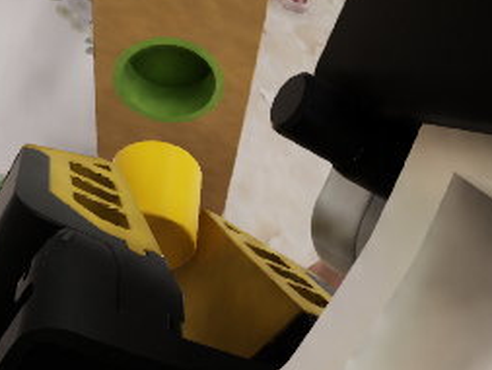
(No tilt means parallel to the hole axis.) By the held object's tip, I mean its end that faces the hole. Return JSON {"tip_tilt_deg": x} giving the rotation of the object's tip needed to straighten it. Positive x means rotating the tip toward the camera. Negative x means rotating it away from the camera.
{"tip_tilt_deg": 4}
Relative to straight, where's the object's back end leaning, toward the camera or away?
It's leaning toward the camera.
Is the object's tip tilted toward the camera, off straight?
No.
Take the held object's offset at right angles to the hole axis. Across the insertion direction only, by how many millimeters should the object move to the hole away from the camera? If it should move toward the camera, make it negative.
-2.8 mm
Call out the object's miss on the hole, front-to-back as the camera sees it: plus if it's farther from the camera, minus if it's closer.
+2.8 mm
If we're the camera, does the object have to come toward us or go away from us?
toward us
